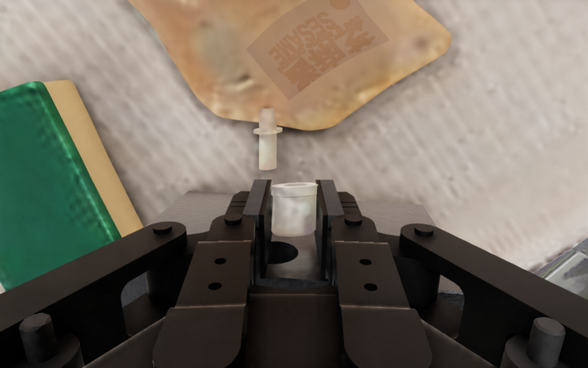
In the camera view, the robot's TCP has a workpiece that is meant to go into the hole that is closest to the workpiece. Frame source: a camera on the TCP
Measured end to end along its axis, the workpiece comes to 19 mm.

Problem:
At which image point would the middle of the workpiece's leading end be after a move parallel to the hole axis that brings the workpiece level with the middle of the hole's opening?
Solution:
(292, 248)

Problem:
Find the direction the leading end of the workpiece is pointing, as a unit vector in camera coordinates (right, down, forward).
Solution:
[-0.04, 1.00, 0.08]

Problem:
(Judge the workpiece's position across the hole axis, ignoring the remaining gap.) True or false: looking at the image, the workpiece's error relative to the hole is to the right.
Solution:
True

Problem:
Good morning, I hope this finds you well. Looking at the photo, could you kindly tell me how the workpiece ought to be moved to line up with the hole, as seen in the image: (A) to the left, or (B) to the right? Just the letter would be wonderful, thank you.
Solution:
A

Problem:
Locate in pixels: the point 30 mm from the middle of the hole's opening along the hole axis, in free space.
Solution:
(274, 173)

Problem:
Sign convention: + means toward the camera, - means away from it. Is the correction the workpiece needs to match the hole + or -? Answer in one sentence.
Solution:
The correction is +.

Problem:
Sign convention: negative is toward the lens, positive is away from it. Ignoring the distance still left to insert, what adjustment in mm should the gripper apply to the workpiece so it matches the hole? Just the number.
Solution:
-2.9

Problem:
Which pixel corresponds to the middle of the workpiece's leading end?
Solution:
(292, 233)

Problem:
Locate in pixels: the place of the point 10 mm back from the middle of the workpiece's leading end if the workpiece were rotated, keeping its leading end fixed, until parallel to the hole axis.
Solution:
(293, 208)

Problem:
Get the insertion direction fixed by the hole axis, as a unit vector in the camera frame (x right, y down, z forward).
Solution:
[-0.03, 0.96, 0.28]

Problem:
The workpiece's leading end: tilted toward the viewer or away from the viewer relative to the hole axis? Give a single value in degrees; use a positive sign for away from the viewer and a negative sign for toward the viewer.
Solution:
-12

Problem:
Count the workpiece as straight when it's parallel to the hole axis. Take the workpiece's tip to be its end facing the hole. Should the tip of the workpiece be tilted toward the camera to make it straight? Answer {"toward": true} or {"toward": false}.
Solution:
{"toward": false}

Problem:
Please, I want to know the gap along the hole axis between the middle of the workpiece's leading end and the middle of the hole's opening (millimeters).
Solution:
6.2

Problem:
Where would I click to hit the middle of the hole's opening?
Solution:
(273, 252)
